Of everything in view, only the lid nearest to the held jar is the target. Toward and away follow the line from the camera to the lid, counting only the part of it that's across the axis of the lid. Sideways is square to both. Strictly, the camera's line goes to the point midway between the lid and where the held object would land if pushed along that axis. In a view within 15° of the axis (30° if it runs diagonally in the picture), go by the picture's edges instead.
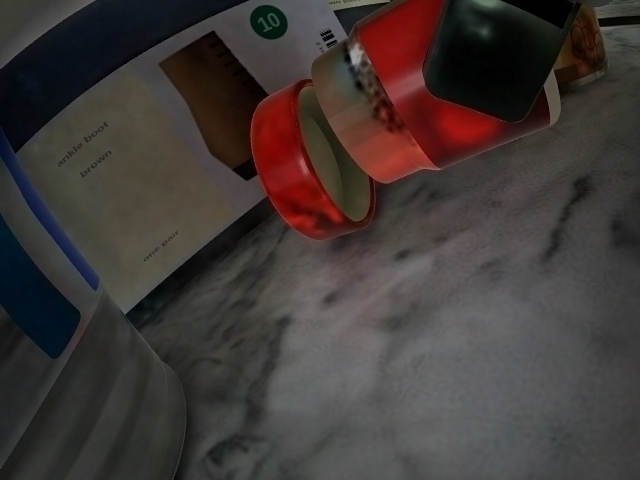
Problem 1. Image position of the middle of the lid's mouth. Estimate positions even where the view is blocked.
(341, 150)

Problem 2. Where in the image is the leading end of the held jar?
(359, 116)

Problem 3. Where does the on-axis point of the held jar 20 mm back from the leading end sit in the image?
(421, 84)

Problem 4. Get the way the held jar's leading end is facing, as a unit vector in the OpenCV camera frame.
[-0.77, 0.29, 0.57]

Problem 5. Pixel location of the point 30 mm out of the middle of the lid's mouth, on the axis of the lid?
(447, 112)

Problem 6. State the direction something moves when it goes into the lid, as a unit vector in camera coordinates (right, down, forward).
[-0.84, 0.23, 0.49]

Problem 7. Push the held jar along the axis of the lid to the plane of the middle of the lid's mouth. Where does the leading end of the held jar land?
(339, 125)

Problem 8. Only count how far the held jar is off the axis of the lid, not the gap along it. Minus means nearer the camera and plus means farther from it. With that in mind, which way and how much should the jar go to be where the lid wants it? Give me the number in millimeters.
-6.2 mm

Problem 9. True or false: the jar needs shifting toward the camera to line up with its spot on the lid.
True

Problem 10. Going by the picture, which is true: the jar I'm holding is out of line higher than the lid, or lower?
higher

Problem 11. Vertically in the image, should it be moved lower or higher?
Lower

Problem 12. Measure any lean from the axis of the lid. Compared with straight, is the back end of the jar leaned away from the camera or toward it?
Toward the camera

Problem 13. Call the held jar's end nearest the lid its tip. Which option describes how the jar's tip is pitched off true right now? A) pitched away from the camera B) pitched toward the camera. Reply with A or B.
A

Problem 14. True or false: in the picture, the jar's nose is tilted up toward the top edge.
False

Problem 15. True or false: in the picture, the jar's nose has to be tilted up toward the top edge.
True
